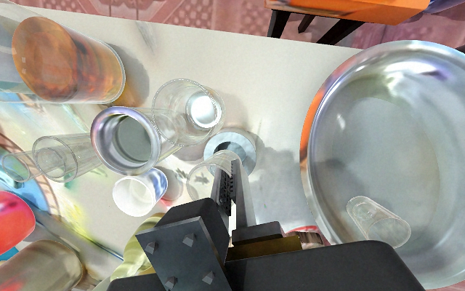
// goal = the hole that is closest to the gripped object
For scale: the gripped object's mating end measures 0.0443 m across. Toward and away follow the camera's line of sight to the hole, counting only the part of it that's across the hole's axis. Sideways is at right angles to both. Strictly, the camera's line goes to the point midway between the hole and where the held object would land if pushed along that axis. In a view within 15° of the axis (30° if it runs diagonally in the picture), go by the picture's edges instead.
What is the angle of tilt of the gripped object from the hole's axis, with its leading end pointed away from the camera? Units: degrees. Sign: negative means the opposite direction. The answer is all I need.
-4
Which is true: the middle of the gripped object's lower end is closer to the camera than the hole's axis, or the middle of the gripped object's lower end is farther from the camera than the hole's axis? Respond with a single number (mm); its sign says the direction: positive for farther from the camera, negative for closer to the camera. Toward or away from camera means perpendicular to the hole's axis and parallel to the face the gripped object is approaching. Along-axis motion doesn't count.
2.3
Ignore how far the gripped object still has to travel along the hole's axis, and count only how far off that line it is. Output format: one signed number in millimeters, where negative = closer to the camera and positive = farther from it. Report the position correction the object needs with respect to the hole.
-2.3
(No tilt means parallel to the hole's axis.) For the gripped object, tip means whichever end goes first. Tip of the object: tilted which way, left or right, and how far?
5° to the right
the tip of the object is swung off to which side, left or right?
right
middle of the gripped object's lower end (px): (226, 164)
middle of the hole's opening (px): (229, 158)
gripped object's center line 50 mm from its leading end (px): (213, 185)
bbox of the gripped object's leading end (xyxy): [212, 149, 242, 178]
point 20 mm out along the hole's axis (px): (227, 163)
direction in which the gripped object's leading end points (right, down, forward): [0.21, -0.27, 0.94]
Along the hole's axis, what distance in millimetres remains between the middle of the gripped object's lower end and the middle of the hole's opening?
Can't tell exactly from this far: probably 14 to 36 mm. A closer look would settle it.
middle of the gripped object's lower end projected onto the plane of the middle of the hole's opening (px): (228, 159)
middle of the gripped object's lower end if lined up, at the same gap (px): (227, 162)
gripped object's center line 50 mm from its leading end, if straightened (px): (218, 184)
